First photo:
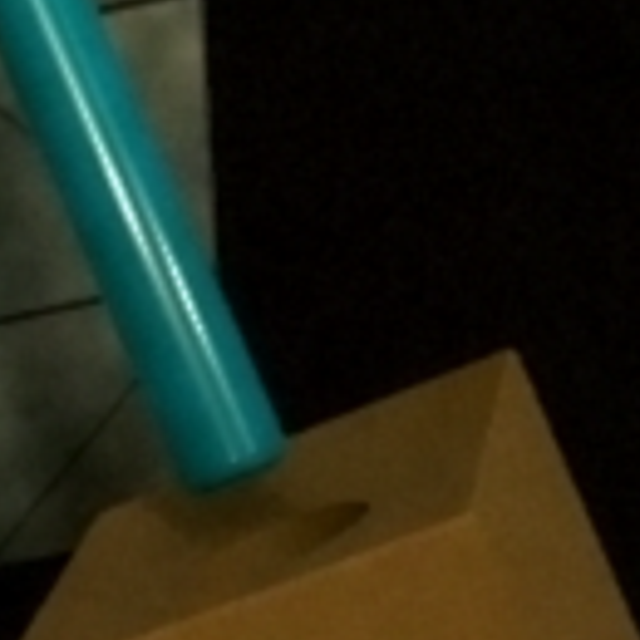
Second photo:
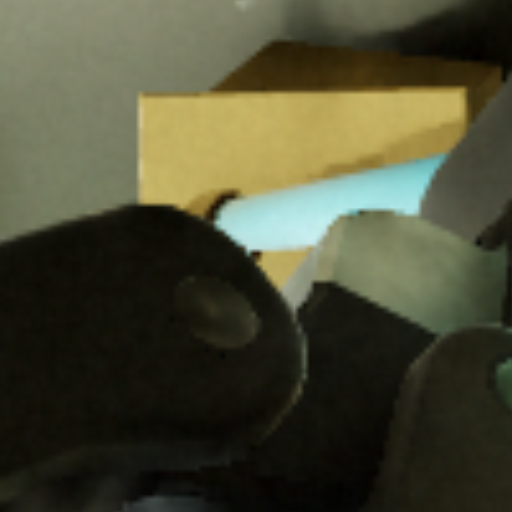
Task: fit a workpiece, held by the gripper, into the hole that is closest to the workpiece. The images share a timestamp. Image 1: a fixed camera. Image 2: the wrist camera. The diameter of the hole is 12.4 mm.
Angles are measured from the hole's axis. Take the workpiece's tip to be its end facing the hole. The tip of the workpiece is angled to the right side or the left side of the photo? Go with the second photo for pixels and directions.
It is angled to the left side.
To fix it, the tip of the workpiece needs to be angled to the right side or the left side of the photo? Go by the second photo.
It needs to be angled to the right side.
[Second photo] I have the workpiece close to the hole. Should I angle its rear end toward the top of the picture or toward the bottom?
Bottom
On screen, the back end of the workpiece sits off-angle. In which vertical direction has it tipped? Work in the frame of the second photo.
Up
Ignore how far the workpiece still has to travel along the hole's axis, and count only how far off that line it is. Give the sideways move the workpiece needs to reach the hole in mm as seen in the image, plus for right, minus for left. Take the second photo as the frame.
-3.1 mm
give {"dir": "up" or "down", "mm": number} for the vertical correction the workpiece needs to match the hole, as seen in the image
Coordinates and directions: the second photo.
{"dir": "down", "mm": 1.4}
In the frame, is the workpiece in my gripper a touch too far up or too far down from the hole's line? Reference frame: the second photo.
up
